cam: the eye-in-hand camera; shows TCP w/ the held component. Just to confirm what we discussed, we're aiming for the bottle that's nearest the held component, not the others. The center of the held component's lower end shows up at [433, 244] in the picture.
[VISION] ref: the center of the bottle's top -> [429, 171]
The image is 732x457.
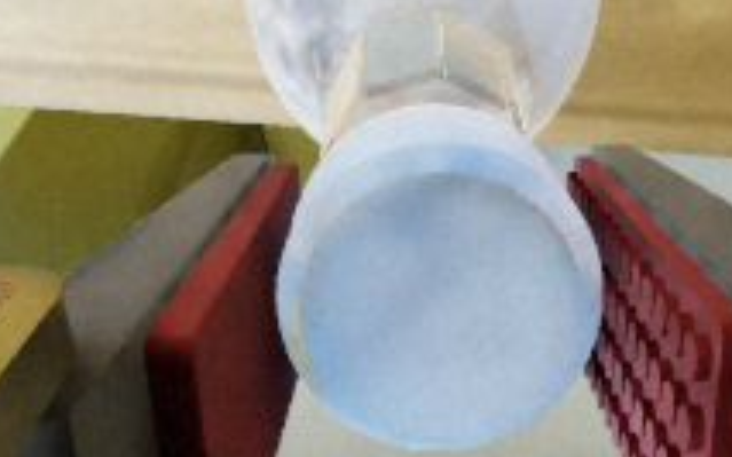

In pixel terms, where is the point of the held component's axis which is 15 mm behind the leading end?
[438, 286]
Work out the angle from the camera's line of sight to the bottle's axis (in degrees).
28.9
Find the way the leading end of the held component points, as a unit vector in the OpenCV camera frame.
[-0.02, -0.39, 0.92]
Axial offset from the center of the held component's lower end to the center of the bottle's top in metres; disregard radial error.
0.0113 m
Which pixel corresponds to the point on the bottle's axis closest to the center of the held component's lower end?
[430, 220]
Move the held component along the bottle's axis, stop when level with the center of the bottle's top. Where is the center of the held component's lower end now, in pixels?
[431, 194]
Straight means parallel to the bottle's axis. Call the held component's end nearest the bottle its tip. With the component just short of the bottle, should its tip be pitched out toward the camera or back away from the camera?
Out toward the camera
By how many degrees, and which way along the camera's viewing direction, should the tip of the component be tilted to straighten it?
17.1° toward the camera
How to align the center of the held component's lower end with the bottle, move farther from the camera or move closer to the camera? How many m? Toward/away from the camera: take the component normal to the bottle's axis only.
0.0033 m closer
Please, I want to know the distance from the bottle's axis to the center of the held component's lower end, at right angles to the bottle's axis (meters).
0.0034
